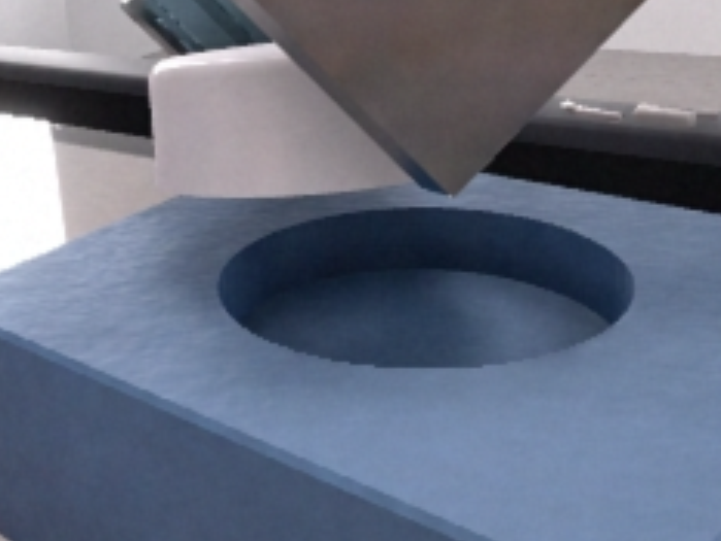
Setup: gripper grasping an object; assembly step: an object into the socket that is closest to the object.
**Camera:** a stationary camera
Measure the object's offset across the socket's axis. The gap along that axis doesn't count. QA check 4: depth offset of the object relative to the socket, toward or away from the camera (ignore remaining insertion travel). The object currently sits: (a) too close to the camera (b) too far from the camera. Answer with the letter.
b
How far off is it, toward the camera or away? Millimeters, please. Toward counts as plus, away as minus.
-7.8 mm
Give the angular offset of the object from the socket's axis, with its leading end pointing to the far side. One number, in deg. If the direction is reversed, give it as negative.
-10.1
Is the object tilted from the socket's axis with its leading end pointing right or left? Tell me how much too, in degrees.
right, 2.3°
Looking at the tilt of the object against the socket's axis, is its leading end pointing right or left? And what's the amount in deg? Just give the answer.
right, 2.3°
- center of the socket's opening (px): [415, 275]
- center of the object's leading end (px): [316, 167]
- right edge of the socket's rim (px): [630, 272]
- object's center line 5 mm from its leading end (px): [313, 114]
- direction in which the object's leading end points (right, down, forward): [0.12, 0.97, 0.20]
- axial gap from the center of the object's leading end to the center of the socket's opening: 7.9 mm
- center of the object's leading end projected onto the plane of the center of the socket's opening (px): [319, 245]
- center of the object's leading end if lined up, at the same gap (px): [415, 192]
